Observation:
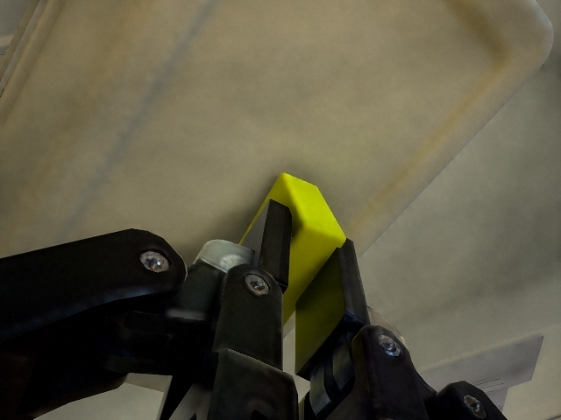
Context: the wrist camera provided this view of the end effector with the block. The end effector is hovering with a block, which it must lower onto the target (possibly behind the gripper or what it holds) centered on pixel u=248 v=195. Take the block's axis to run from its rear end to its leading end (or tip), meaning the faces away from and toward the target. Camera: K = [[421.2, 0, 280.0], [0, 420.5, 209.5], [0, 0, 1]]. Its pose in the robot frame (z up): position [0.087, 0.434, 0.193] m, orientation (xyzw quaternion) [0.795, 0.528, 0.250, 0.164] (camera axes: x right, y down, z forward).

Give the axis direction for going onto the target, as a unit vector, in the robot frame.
[0.00, 0.00, -1.00]
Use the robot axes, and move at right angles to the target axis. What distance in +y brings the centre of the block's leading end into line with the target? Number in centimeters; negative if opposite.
0.5
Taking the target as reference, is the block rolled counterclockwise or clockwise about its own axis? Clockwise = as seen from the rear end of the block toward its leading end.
counterclockwise
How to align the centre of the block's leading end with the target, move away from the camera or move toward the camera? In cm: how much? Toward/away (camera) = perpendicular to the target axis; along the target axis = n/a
toward, 1.9 cm
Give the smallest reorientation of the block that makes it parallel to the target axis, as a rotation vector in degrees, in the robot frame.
[-1, 0, 0]
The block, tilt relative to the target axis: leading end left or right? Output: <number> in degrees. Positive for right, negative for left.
1
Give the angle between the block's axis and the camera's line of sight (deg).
39°
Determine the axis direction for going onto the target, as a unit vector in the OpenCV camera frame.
[-0.22, -0.53, 0.82]
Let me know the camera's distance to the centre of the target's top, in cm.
13.6 cm
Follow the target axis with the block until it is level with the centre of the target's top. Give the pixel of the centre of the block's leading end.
(255, 241)
